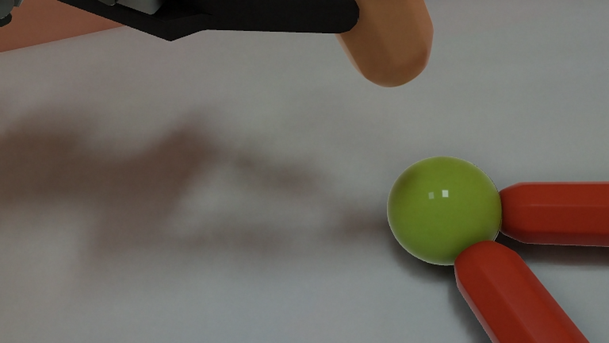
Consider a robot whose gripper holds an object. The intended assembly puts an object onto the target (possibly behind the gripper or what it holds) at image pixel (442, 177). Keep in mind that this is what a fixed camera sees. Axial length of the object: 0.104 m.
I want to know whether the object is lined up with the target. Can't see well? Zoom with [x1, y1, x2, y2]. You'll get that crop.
[290, 0, 520, 230]
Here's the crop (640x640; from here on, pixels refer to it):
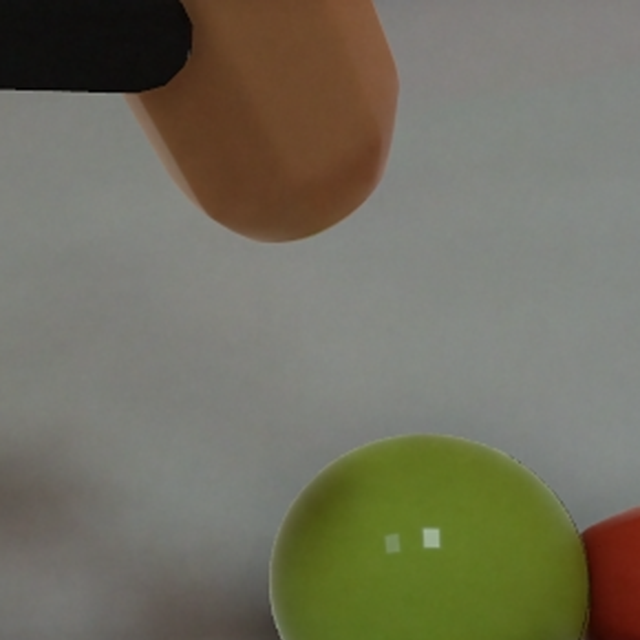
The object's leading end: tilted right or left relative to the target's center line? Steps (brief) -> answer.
Leading end at [407, 394]
30 mm back along its center line: [294, 158]
If it were straight, that would be at [407, 131]
The difference has a component of 114.1 px left
At about 13.26 px/mm, that's 114.1 / 13.26 = 8.6 mm
Its back end leans asin(8.6 / 30) = 17° that way, so its leading end points right
So: Right
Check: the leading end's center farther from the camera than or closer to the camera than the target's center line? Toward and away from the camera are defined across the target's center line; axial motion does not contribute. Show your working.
Leading end at [407, 394], target at [423, 493]
Gap along the axis ≈ 10.7 mm
Pushed straight on, it lands at [407, 462]
Its miss has a component of 30.5 px farther from the camera
Scale that way ≈ 7.53 px/mm
Offset = 30.5 / 7.53 = 4.1 mm
So: Farther
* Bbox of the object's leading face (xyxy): [272, 286, 569, 517]
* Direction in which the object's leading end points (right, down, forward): [0.52, 0.59, 0.62]
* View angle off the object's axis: 45 deg
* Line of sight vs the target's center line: 37 deg
